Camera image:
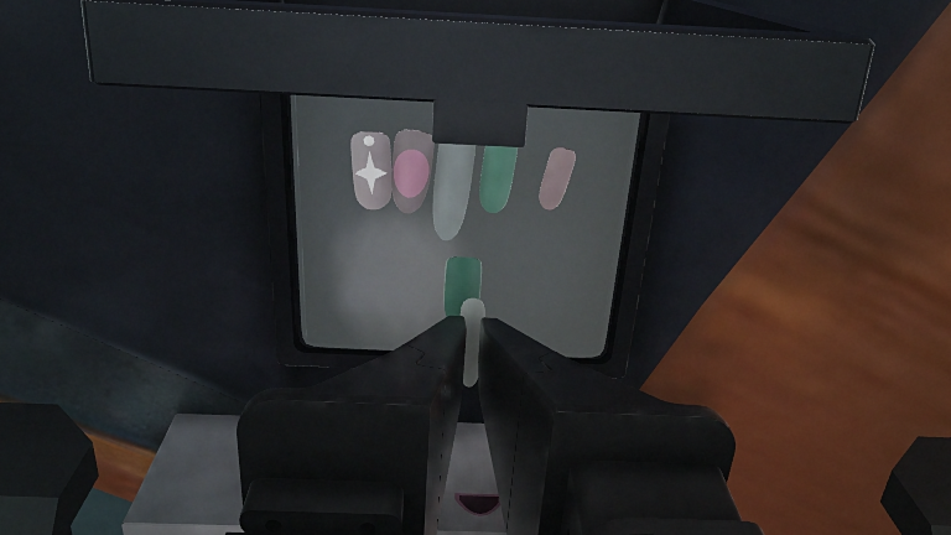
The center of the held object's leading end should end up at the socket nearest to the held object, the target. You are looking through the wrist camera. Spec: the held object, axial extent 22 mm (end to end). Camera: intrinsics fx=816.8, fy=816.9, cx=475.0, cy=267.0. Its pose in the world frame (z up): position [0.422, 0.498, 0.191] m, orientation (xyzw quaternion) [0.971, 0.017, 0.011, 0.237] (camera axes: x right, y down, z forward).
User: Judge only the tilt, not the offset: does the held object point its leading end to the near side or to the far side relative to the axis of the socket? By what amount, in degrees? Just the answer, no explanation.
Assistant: near side, 16°
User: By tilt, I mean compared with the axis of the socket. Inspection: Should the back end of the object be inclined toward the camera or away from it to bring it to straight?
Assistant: The back end should be inclined 16° toward the camera.
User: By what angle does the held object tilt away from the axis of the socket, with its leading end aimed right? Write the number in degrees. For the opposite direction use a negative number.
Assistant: +1
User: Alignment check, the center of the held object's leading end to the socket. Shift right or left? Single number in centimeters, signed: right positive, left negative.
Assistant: +0.48
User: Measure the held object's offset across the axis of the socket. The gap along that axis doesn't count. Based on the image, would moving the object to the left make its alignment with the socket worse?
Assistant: Yes
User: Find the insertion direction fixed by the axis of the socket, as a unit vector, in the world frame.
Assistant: [-0.02, -1.00, 0.00]
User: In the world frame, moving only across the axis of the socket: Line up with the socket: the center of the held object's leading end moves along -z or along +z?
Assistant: +z
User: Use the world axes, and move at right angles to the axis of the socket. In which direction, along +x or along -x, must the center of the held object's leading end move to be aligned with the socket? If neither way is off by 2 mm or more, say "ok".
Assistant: +x
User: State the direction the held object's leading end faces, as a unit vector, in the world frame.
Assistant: [-0.02, -0.96, 0.27]
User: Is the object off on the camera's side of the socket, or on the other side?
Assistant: the other side
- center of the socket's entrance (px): (479, 504)
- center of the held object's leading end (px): (468, 386)
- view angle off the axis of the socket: 46°
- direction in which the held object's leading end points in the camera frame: [-0.05, 0.98, 0.20]
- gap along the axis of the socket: 3.31 cm
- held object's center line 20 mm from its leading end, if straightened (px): (473, 315)
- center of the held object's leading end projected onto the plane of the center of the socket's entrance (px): (461, 490)
